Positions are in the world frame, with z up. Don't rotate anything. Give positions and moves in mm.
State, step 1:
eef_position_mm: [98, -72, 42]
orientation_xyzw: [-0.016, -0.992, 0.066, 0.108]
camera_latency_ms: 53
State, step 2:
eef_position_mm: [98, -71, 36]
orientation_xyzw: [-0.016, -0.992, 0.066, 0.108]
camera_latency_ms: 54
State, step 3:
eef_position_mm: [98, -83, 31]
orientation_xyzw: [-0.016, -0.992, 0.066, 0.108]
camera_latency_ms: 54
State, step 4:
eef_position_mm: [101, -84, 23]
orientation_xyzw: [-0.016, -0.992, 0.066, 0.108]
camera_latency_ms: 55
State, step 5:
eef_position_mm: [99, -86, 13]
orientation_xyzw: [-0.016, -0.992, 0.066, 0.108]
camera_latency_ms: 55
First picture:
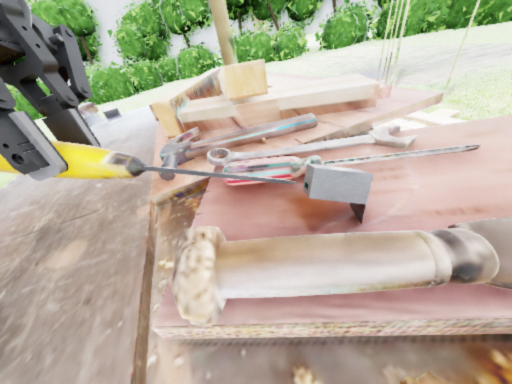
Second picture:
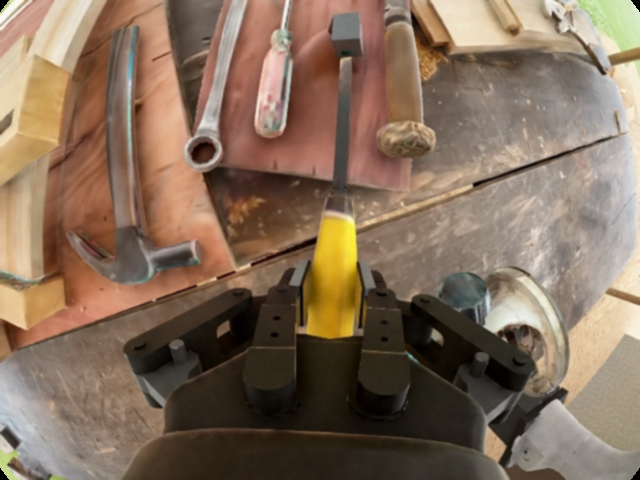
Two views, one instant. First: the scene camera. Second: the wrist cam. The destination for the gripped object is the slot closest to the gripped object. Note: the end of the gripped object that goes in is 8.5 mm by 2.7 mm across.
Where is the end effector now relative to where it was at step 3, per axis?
[1, -3, -18]

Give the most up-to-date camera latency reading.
55 ms

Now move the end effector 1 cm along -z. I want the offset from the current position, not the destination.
[0, 0, -10]
